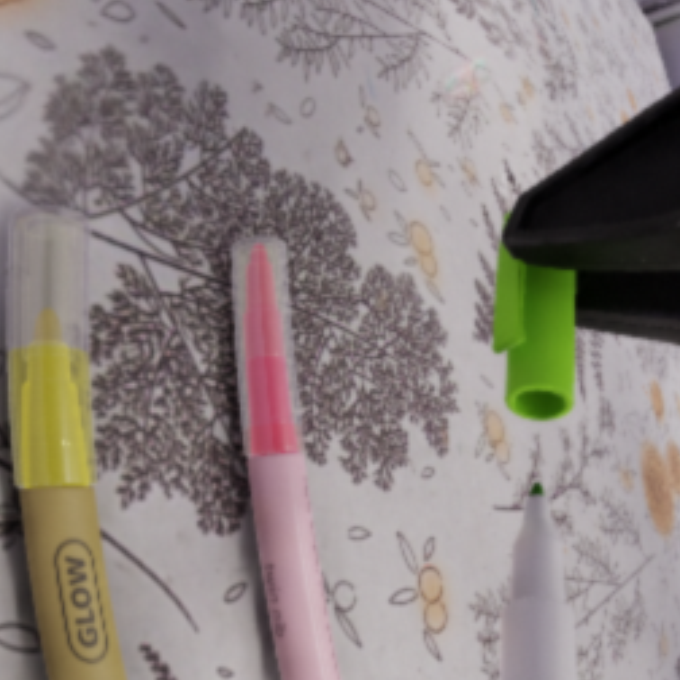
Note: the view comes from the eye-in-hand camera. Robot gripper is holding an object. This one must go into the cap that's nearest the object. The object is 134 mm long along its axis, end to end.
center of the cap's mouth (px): [539, 403]
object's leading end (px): [536, 482]
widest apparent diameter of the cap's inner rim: 52 px
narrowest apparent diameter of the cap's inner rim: 26 px
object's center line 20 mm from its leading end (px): [537, 591]
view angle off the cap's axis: 59.5 deg
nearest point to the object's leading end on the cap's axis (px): [537, 467]
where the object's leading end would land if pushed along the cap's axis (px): [539, 421]

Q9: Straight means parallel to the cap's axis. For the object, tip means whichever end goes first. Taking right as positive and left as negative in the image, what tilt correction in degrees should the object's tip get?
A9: 1.7°

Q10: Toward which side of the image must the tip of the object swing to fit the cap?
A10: Right

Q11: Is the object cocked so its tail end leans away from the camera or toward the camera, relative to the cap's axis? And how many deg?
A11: toward, 12.5 deg

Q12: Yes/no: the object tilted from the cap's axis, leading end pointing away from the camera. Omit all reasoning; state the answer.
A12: yes

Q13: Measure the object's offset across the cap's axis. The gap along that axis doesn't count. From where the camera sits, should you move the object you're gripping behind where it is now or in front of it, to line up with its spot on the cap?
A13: In front

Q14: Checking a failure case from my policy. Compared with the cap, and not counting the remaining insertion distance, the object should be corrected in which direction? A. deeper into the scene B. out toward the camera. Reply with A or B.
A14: B
